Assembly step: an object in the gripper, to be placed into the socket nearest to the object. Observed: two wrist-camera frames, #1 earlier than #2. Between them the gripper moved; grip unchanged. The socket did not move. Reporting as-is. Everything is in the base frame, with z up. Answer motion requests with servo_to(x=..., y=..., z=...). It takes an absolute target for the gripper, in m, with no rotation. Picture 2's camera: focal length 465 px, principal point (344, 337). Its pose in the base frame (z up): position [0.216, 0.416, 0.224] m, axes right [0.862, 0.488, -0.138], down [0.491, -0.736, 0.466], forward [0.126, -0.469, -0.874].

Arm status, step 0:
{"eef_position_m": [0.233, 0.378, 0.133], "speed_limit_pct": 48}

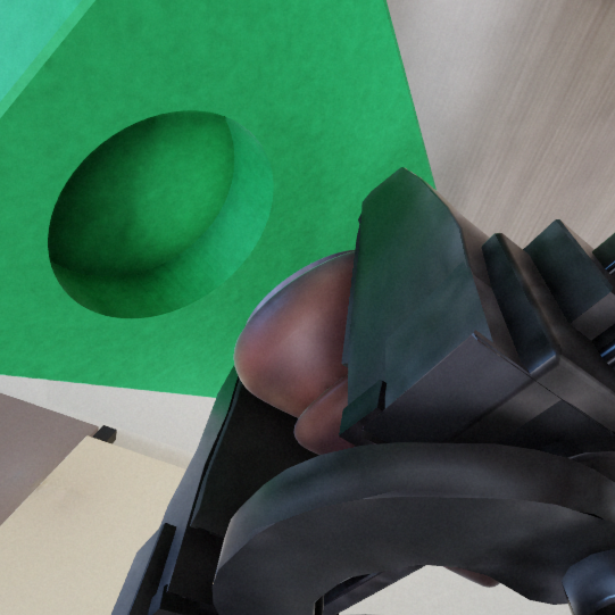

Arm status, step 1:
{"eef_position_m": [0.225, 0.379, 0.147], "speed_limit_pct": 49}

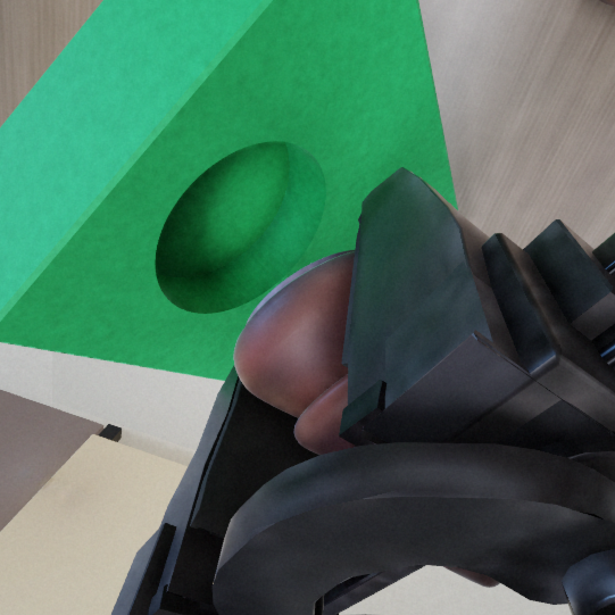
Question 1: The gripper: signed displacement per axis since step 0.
[-0.008, 0.001, 0.014]
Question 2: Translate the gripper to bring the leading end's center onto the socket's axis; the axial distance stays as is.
servo_to(x=0.224, y=0.381, z=0.149)
